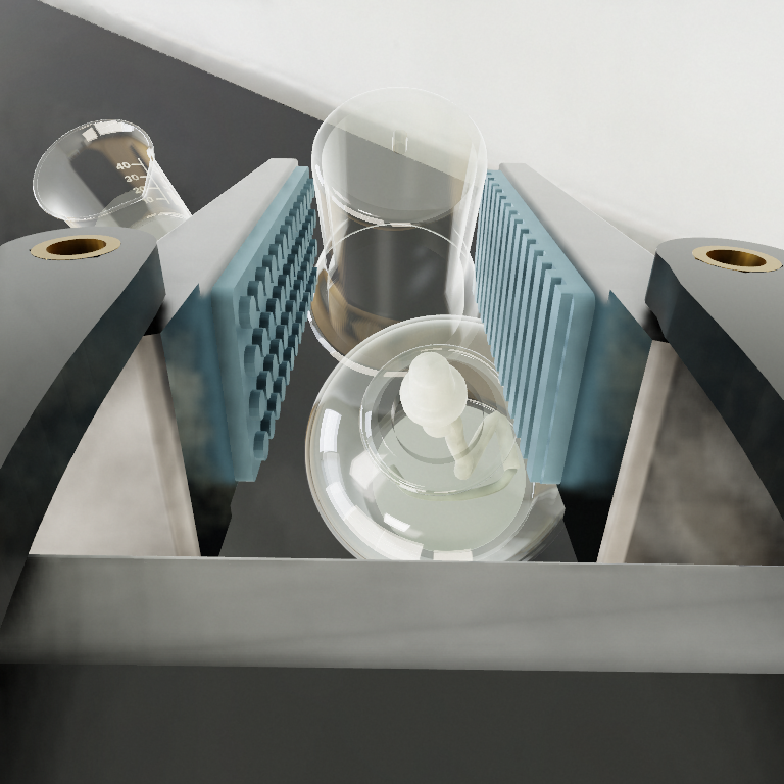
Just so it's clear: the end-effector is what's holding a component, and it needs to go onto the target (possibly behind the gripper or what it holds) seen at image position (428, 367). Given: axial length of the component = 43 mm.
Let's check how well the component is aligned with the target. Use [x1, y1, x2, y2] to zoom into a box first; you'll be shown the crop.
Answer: [260, 150, 570, 460]
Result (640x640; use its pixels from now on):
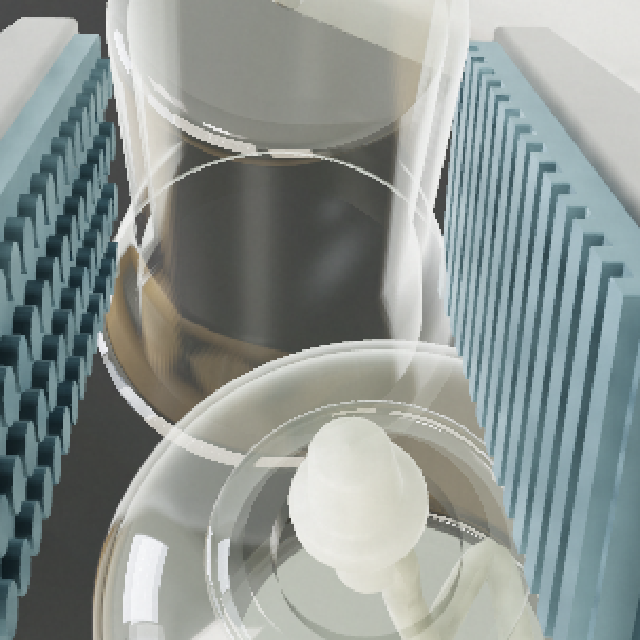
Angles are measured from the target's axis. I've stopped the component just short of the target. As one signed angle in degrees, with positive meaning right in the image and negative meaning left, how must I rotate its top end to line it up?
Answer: -8°
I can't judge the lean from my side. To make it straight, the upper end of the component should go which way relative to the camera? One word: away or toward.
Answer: away
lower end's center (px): (279, 306)
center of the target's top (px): (348, 447)
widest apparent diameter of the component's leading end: 367 px
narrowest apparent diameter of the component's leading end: 319 px
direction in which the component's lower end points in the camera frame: [-0.01, 0.37, 0.93]
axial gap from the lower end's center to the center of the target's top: 33 mm
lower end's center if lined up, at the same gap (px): (323, 303)
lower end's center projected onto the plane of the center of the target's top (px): (313, 449)
